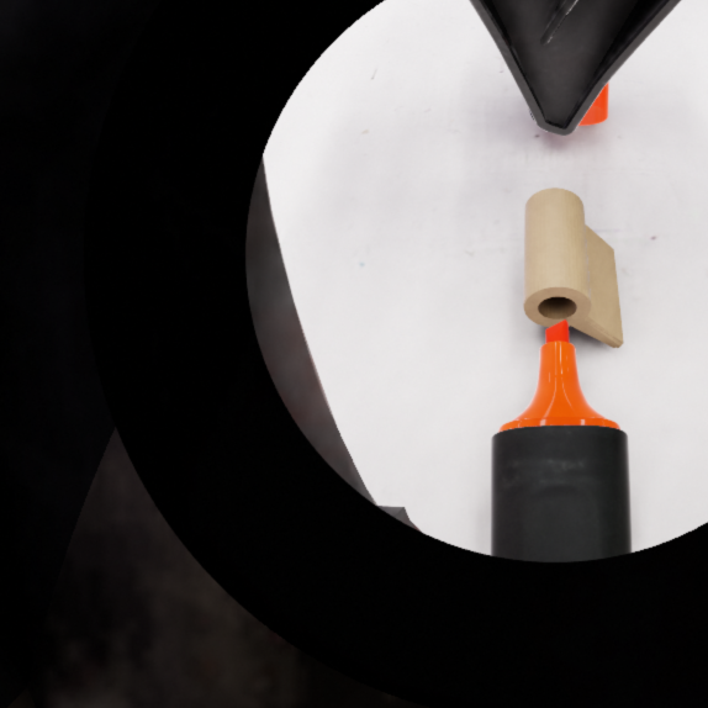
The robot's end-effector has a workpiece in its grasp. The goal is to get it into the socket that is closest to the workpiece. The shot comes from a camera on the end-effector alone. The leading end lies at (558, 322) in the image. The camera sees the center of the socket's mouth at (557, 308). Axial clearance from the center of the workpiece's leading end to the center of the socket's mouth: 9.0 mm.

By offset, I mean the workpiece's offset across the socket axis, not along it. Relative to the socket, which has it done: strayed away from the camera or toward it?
toward
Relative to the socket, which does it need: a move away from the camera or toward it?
away
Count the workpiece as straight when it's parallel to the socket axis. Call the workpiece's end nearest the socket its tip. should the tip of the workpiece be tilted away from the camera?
yes
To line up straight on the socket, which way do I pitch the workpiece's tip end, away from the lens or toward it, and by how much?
Away from the lens, 6°
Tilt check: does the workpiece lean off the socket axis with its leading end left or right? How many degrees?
0°
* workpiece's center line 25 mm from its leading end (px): (560, 427)
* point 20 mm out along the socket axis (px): (559, 379)
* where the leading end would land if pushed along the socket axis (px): (557, 291)
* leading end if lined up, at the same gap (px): (558, 338)
